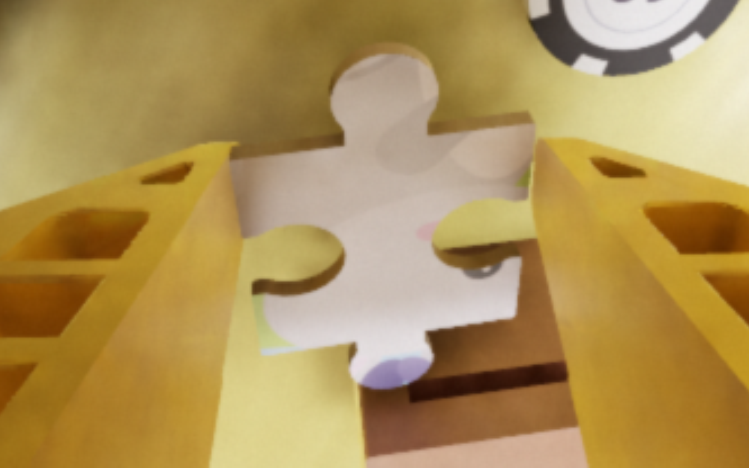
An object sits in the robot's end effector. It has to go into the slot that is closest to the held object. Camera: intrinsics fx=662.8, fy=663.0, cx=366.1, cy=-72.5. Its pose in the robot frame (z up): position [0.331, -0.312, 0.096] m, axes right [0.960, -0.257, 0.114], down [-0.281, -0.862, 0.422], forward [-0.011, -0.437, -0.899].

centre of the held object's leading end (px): (390, 380)
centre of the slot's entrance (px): (527, 376)
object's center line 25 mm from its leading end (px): (388, 285)
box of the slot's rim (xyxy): [406, 350, 647, 403]
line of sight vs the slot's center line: 31.8 degrees
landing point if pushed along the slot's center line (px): (391, 390)
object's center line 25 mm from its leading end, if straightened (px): (388, 282)
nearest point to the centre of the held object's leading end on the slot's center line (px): (528, 366)

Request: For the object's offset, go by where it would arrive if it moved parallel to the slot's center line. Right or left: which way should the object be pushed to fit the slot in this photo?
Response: It should be pushed to the right.

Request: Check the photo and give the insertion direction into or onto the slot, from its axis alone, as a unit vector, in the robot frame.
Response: [-0.23, -0.97, 0.00]

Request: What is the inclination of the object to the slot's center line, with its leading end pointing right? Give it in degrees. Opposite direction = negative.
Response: -0.2

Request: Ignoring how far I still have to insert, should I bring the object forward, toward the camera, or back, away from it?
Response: I should bring it back.

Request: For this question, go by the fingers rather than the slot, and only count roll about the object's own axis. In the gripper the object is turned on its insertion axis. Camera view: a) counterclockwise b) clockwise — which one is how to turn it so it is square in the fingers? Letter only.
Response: b

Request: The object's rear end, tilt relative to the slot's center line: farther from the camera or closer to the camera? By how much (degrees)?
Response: 1.2 degrees closer

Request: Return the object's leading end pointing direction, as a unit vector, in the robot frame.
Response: [-0.23, -0.97, -0.02]

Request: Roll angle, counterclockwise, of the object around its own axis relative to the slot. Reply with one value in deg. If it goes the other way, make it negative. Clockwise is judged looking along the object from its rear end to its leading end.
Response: 1.3
